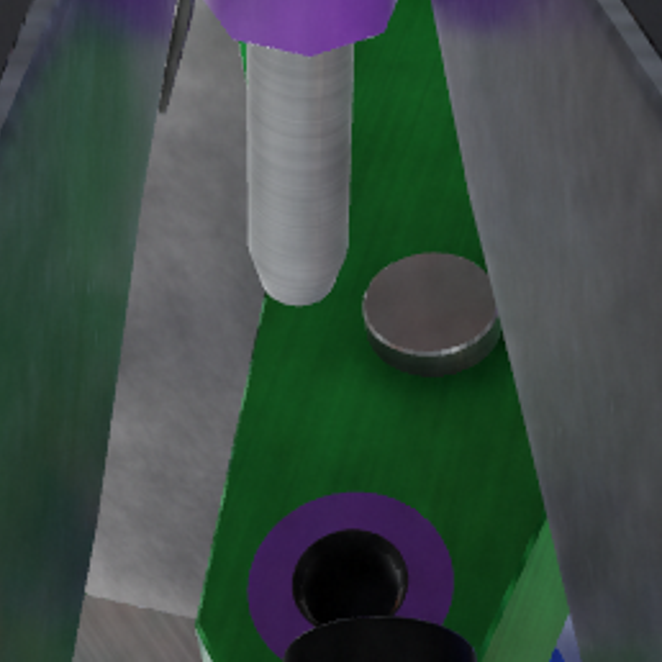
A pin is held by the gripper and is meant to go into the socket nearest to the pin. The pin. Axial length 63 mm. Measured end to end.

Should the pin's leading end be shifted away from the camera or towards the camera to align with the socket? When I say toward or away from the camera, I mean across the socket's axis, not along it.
towards

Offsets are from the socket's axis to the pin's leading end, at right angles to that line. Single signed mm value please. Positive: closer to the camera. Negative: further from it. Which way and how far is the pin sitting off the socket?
-2.7

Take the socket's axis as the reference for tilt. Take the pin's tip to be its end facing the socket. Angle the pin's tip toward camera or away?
toward

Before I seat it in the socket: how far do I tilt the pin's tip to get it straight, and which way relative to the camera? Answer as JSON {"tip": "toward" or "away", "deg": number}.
{"tip": "toward", "deg": 6}

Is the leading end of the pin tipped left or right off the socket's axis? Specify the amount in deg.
left, 9 deg
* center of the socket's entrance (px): (350, 581)
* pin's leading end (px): (297, 279)
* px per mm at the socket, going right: 11.5
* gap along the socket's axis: 31.1 mm
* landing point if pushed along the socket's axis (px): (351, 553)
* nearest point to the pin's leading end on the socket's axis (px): (294, 304)
